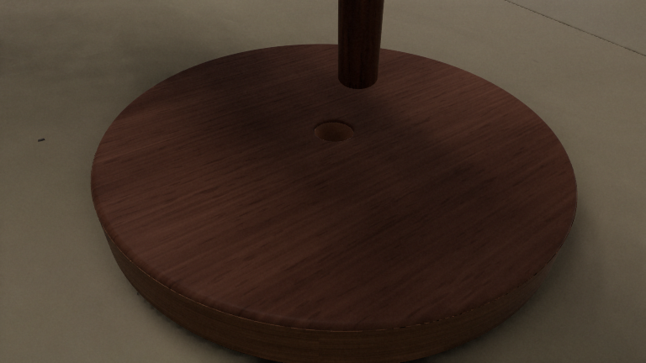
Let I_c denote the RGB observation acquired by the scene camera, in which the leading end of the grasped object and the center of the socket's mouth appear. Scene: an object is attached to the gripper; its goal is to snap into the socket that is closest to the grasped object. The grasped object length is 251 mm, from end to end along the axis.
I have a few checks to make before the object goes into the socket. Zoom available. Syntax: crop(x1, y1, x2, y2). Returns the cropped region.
crop(250, 0, 470, 220)
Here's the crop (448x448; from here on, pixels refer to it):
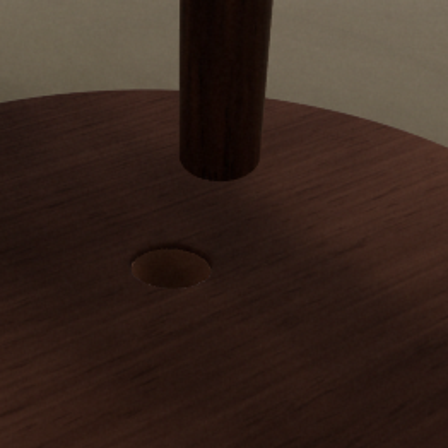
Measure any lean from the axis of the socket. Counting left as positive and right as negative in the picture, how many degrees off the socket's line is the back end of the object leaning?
2°
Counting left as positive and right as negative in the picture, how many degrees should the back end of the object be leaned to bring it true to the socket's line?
-2°
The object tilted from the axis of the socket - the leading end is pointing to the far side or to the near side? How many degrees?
Far side, 10°
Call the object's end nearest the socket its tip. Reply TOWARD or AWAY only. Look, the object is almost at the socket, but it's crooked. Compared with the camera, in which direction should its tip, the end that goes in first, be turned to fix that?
TOWARD
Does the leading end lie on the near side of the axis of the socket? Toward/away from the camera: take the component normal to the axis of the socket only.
No
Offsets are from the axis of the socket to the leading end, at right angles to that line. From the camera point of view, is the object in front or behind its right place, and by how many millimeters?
Behind, 3 mm
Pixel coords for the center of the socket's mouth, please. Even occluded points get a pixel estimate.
(171, 264)
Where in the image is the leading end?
(219, 159)
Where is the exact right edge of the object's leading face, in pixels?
(260, 160)
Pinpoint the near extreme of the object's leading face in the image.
(218, 183)
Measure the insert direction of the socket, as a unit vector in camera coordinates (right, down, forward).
[-0.02, 0.78, 0.62]
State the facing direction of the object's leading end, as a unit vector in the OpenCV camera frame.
[0.02, 0.67, 0.75]
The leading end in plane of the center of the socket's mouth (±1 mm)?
No
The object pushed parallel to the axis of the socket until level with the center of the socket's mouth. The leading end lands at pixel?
(211, 257)
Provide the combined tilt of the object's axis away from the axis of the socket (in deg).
10°
